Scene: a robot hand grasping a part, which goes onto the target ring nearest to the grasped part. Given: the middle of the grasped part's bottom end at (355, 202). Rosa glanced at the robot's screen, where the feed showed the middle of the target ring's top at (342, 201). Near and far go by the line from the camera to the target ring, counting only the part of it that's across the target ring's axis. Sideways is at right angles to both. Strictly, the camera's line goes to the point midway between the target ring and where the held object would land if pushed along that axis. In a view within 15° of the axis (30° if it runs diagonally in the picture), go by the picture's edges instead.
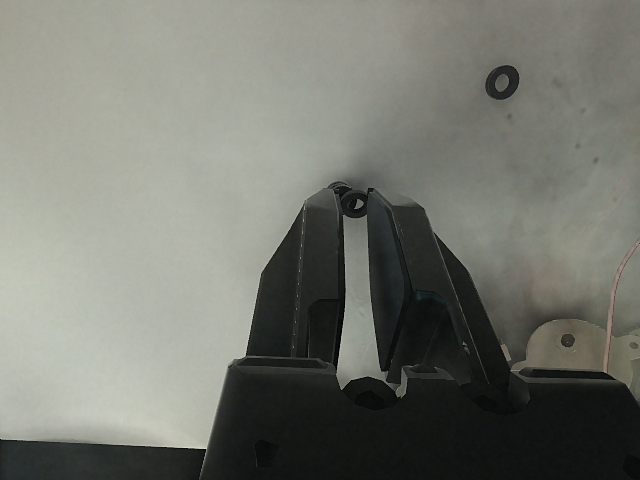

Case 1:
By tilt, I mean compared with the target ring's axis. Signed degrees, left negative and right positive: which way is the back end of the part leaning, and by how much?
-11°
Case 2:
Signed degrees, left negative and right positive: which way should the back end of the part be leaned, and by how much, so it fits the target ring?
+11°
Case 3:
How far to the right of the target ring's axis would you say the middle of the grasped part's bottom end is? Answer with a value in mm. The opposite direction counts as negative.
+4
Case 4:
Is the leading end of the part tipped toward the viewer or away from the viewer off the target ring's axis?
Toward
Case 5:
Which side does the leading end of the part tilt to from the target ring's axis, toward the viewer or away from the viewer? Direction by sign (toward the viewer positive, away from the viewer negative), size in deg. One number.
+14
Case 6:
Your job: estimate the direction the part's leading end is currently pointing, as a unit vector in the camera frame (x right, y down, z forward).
[0.03, -0.65, 0.76]
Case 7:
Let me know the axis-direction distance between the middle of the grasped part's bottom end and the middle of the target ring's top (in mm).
3 mm
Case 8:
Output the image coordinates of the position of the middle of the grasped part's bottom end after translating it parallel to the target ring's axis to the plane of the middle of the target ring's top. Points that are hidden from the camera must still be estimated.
(354, 199)
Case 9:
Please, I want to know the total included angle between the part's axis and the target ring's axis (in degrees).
18°
